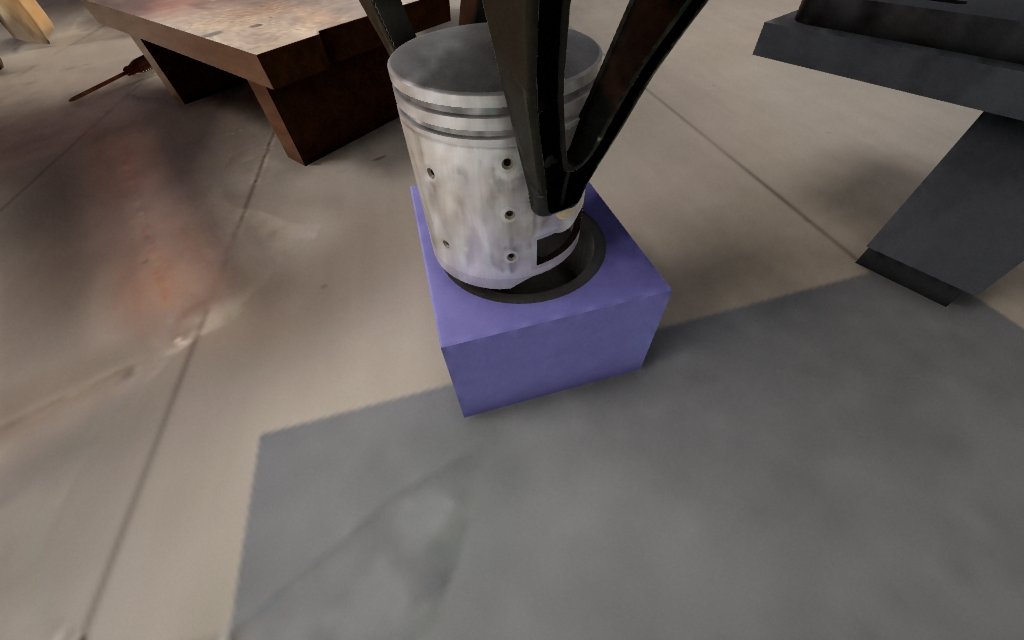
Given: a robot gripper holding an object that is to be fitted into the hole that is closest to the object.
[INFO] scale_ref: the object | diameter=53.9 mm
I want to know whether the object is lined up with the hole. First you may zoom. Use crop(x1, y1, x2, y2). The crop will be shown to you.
crop(350, 20, 710, 380)
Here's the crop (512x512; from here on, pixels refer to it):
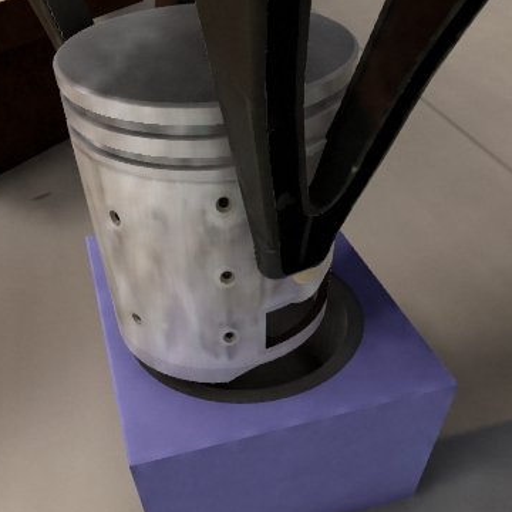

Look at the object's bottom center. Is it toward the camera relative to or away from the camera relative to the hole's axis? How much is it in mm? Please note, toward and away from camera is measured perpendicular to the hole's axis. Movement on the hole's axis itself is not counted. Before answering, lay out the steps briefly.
Bottom at (221, 308), hole at (244, 315)
Gap along the axis ≈ 3.8 mm
Pushed straight in, it lands at (221, 319)
Its miss has a component of 2.5 px toward the camera
Scale that way ≈ 2.4 px/mm
Offset = 2.5 / 2.4 = 1.0 mm
Answer: toward, 1.0 mm

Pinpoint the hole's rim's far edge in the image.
(240, 257)

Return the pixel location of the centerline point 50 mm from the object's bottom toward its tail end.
(208, 98)

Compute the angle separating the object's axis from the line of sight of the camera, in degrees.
51°

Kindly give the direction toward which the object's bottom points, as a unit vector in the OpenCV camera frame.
[0.03, 0.63, 0.78]

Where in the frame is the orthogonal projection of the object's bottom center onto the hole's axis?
(244, 304)

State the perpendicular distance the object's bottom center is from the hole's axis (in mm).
6.2 mm
